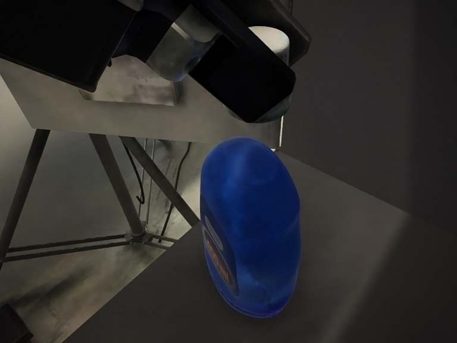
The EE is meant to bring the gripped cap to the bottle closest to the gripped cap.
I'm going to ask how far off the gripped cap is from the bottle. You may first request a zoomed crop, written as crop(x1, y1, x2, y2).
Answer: crop(160, 0, 350, 190)
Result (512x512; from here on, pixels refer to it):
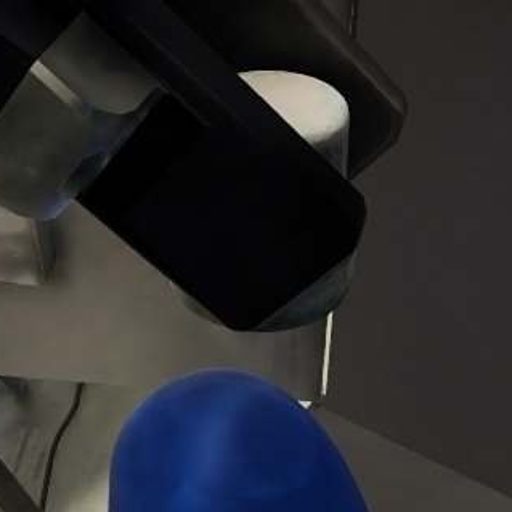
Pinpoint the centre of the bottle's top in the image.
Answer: (228, 406)
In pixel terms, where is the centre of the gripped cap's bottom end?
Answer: (260, 275)
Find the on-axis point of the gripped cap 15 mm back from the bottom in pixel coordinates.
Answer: (264, 179)
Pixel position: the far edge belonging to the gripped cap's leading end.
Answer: (259, 224)
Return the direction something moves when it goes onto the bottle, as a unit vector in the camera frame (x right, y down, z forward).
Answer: [0.05, 0.70, 0.71]
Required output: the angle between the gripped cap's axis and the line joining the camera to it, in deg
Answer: 54
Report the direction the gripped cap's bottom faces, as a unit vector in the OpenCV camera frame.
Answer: [0.02, 0.67, 0.74]
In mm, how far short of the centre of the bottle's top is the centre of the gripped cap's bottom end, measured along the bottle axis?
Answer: 27.0 mm
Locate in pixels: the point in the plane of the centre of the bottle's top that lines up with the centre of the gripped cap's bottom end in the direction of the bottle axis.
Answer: (257, 416)
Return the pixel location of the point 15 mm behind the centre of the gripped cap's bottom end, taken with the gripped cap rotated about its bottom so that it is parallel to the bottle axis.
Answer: (261, 176)
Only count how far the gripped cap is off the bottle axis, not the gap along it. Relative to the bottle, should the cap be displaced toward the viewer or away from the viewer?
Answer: Away from the viewer
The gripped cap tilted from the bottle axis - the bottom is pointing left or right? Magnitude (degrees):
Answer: 1° left
